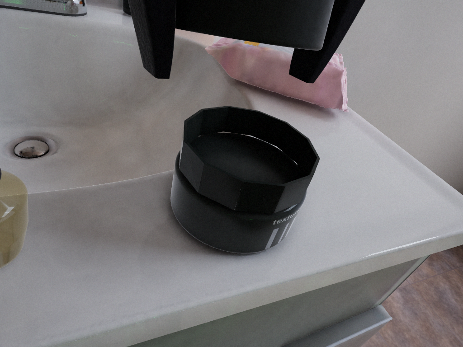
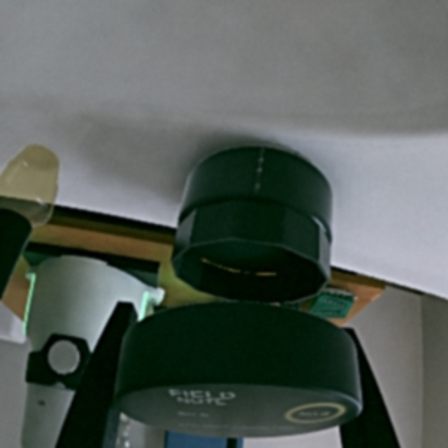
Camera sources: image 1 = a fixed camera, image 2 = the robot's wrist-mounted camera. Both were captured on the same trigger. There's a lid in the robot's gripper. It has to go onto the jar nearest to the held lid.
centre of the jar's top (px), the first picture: (252, 139)
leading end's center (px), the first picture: (237, 36)
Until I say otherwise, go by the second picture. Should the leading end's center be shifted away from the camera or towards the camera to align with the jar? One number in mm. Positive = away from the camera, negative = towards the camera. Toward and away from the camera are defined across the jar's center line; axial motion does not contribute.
25
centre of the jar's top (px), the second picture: (248, 278)
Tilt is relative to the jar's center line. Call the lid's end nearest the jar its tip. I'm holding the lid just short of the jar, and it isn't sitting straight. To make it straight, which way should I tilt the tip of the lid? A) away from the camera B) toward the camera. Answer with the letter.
B
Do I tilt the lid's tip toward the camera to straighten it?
Yes.
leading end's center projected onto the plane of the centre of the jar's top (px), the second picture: (250, 250)
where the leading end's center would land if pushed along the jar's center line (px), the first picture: (220, 113)
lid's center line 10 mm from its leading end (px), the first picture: (241, 11)
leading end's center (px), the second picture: (238, 358)
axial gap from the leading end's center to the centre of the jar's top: 38 mm
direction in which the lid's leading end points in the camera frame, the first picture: [-0.15, 0.89, 0.43]
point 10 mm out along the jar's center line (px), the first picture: (257, 120)
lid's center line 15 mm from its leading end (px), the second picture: (237, 404)
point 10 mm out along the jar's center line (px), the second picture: (246, 301)
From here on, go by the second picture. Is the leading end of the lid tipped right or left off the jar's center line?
left
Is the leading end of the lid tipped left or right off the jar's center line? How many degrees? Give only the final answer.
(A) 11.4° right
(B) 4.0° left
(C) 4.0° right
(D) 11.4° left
B
